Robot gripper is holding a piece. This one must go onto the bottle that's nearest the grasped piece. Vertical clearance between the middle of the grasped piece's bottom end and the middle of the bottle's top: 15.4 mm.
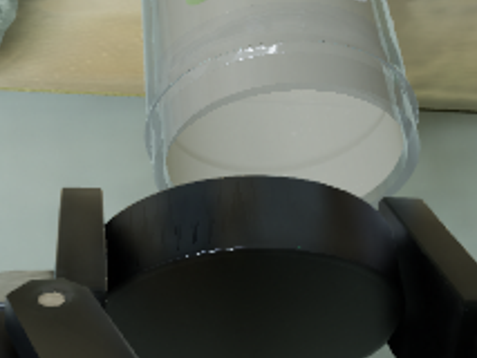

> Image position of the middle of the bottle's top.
(283, 166)
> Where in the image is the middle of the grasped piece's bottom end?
(237, 259)
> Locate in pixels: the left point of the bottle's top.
(153, 181)
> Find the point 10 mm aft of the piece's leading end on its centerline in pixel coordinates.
(243, 312)
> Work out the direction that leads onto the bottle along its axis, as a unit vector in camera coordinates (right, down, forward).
[0.03, -0.77, 0.64]
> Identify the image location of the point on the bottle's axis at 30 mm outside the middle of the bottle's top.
(307, 323)
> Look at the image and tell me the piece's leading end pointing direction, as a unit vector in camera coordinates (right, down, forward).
[0.03, -0.78, 0.63]
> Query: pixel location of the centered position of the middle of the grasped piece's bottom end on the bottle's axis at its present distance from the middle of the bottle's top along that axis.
(295, 242)
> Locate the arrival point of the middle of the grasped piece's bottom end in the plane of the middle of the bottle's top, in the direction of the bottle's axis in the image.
(229, 184)
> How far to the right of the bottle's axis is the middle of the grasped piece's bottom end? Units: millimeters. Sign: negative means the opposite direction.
-10
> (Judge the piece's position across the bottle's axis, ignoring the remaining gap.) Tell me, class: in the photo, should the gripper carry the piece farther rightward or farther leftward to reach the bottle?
It should carry it farther rightward.
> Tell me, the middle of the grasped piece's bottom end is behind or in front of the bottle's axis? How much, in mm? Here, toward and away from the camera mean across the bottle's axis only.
4 mm behind
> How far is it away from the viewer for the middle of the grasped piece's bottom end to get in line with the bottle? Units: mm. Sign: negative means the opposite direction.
-4
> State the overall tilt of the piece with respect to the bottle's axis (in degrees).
0.7
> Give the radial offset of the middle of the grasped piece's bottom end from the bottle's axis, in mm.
10
